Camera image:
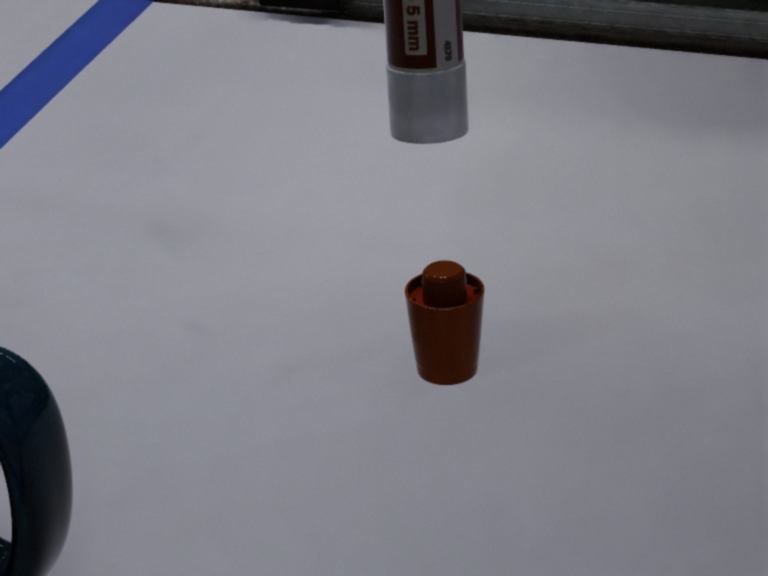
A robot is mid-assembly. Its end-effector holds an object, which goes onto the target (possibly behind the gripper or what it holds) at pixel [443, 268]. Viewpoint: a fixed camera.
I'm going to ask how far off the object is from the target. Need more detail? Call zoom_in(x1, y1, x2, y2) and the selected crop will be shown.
zoom_in(260, 0, 690, 430)
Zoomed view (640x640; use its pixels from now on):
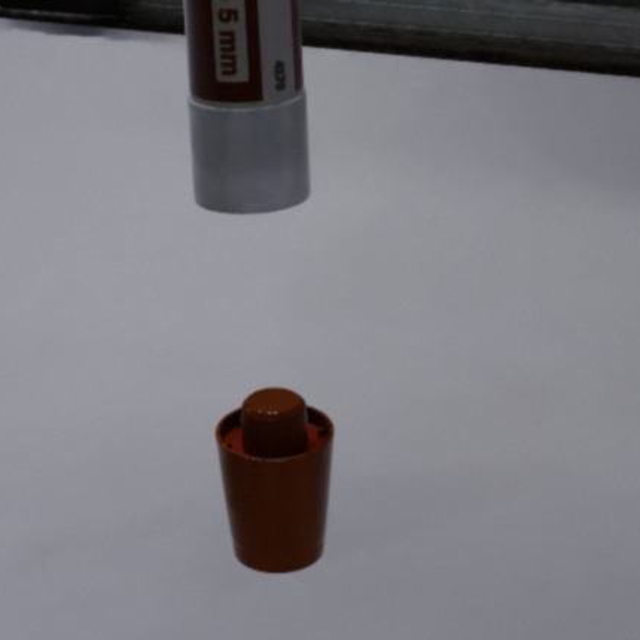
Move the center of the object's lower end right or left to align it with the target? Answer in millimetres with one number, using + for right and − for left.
+2.1
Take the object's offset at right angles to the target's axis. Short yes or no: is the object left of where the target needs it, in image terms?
Yes
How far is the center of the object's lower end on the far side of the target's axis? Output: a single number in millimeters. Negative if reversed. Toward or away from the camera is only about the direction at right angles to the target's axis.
-0.4
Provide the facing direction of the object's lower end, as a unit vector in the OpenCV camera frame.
[0.06, 0.93, 0.36]
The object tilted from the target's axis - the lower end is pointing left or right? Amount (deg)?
1.1° right
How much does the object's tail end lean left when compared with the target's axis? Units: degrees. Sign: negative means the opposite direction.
+1.1
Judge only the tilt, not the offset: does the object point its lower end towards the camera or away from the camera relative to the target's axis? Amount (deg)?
8.8° towards
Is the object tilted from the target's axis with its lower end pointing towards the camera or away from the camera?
towards
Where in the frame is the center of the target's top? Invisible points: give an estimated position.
(273, 400)
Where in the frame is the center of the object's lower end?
(252, 196)
